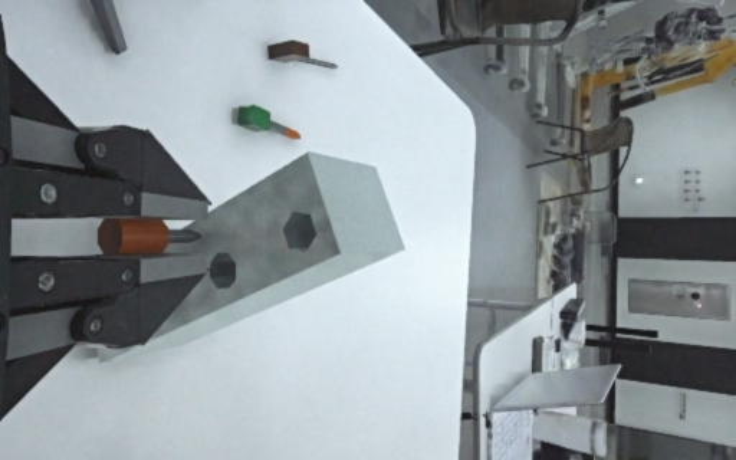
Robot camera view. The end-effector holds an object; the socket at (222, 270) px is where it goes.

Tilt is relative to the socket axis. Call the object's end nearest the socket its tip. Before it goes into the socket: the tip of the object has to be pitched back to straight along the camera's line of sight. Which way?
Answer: Toward the lens
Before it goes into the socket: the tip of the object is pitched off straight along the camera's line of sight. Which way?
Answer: Away from the lens
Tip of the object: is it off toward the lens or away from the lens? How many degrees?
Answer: Away from the lens, 3.4°
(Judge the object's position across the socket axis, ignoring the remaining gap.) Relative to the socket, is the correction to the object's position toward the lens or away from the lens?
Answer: Toward the lens
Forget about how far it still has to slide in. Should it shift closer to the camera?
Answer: Yes
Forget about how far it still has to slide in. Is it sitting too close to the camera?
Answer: No
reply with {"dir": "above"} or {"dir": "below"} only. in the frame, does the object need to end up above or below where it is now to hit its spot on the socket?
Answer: {"dir": "below"}
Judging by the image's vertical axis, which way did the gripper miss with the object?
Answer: Up
